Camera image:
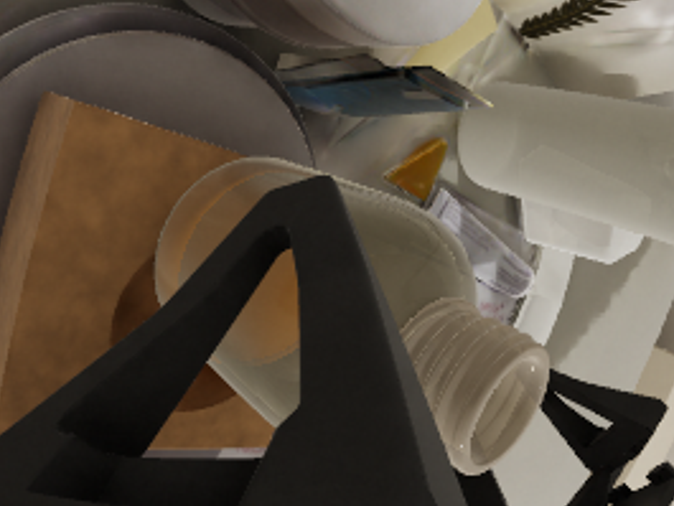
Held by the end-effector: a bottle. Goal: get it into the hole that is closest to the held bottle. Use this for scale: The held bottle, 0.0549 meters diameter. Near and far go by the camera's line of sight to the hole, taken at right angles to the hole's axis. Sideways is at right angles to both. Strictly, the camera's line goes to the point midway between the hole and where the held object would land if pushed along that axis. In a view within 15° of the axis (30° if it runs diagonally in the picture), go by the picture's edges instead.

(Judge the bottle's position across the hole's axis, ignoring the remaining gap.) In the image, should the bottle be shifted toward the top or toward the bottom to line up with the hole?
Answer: Toward the bottom
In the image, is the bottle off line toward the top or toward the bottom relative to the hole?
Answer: Toward the top
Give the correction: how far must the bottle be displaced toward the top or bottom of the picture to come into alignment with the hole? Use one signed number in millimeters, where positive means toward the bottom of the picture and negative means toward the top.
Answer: +21.8 mm
